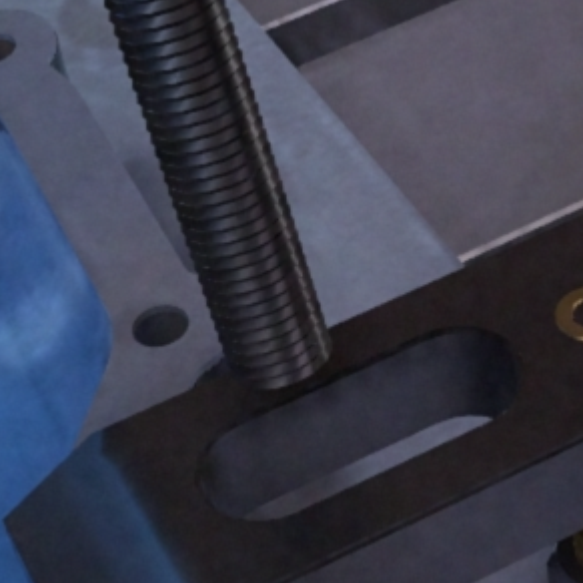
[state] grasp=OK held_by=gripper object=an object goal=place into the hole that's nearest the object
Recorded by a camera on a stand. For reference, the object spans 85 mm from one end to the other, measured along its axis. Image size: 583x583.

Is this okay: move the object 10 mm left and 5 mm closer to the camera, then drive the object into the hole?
No. That move goes the wrong way. Swing the object's back end 4.7 deg right and 12.5 deg closer to the camera, pivoting on its bottom. Move the object 10 mm right and 5 mm closer to the camera. Then guide it straight in.
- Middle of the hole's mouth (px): (364, 419)
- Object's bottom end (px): (280, 356)
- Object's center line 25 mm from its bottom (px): (231, 206)
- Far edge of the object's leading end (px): (276, 328)
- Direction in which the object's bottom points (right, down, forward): [0.24, 0.84, 0.49]
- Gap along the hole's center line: 11 mm
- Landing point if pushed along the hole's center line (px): (293, 410)
